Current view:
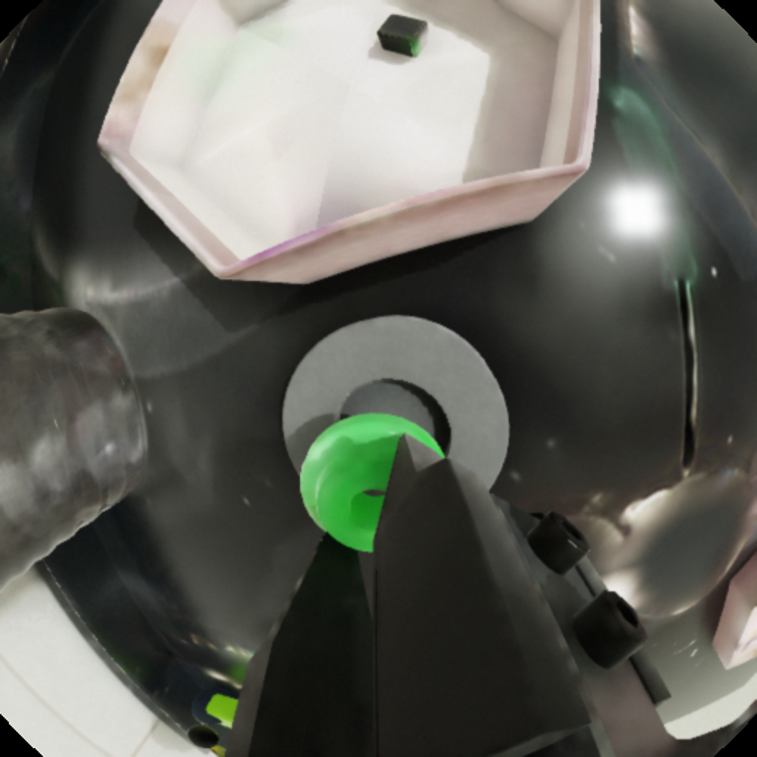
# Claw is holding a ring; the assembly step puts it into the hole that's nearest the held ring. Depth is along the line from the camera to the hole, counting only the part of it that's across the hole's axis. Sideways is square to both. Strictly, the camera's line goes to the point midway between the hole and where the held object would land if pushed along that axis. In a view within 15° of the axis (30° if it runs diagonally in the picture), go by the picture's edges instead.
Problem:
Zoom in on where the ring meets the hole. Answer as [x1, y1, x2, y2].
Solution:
[260, 290, 560, 590]
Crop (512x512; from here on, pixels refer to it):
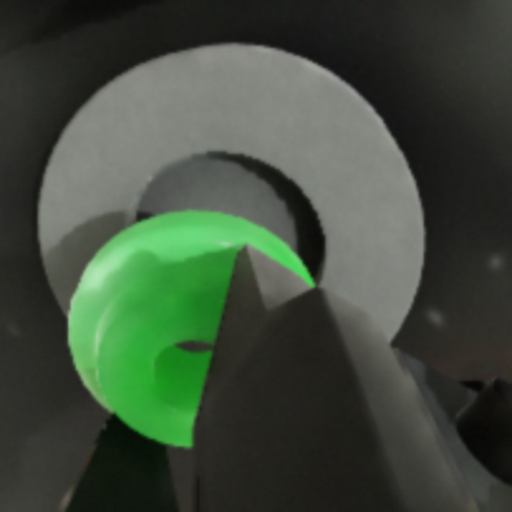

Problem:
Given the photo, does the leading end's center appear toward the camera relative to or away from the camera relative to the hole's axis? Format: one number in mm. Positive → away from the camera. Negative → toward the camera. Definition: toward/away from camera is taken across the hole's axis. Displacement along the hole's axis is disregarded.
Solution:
0.6

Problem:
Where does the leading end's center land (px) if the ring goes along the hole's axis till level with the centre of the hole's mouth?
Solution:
(223, 257)

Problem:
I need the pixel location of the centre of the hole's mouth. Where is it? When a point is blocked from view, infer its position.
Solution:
(221, 253)

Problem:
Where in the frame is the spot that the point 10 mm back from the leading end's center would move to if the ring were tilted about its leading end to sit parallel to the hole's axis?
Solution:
(180, 361)

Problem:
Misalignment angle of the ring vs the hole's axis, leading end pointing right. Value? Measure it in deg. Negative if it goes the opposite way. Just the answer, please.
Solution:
-10

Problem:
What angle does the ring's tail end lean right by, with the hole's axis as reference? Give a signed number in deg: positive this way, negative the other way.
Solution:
10

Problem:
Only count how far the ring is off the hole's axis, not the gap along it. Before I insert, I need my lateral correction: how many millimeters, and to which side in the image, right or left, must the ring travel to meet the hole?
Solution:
0.6 mm, left

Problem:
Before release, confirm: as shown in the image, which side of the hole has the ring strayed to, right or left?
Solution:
Right

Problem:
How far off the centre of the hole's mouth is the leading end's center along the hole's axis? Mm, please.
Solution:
22.7 mm

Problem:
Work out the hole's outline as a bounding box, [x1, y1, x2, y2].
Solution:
[122, 151, 325, 342]

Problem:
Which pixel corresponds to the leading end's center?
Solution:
(196, 322)

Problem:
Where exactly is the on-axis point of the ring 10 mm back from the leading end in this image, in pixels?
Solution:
(194, 364)

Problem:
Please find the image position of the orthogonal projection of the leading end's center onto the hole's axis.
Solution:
(193, 316)

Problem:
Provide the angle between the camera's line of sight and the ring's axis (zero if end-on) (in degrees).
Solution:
31°

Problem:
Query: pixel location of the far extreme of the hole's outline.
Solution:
(187, 333)
